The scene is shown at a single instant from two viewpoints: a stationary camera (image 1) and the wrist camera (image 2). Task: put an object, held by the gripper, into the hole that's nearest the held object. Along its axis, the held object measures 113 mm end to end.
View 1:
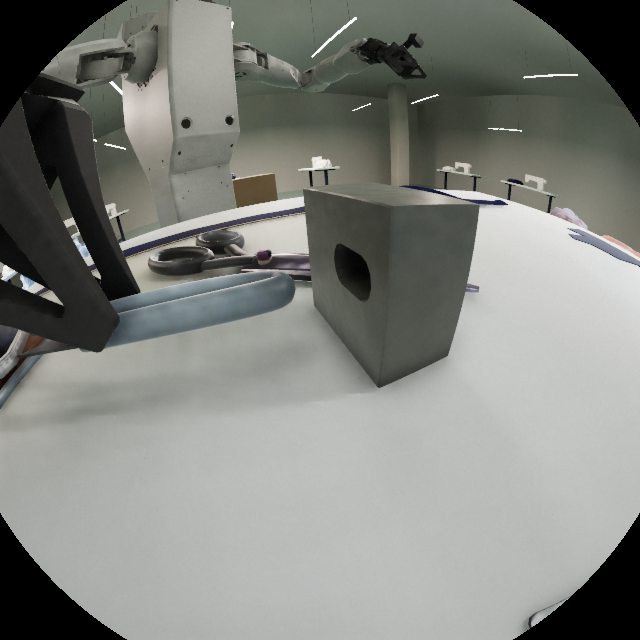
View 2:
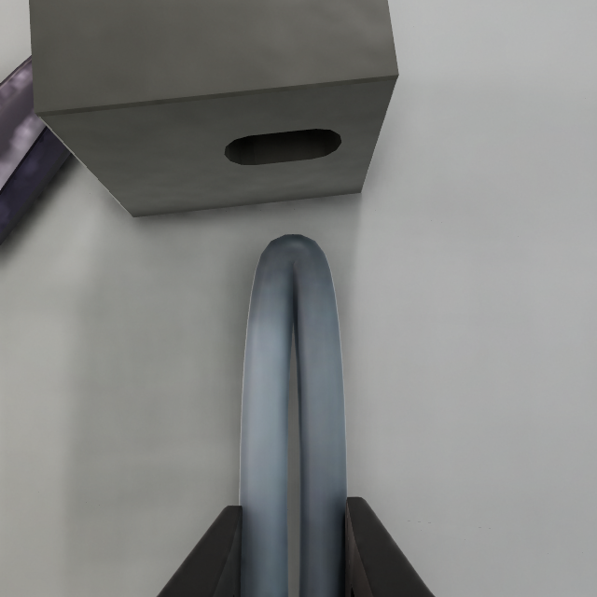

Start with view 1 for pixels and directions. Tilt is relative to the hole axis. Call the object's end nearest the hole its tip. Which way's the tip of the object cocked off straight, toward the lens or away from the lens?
Toward

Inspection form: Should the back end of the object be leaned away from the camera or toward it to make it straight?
The back end should be leaned 4.5° toward the camera.

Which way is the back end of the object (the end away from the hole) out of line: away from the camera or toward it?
Away from the camera

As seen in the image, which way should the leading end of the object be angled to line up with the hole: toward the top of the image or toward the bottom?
top
